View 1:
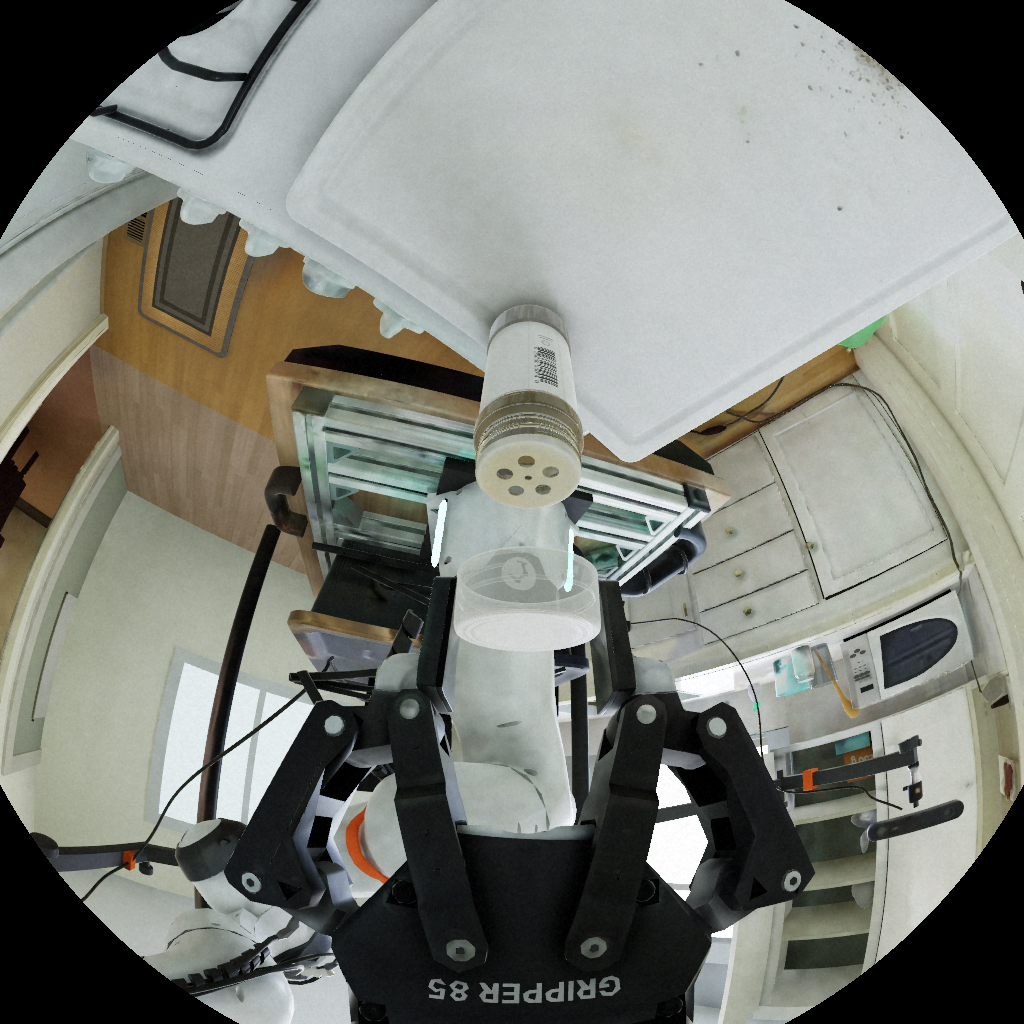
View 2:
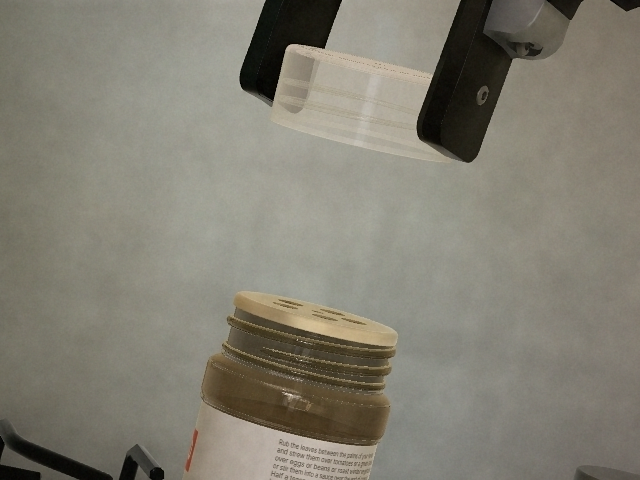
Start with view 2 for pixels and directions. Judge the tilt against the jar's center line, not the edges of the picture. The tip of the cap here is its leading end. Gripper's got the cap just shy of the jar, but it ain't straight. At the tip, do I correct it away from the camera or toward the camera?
Toward
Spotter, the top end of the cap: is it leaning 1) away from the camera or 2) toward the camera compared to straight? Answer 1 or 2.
2
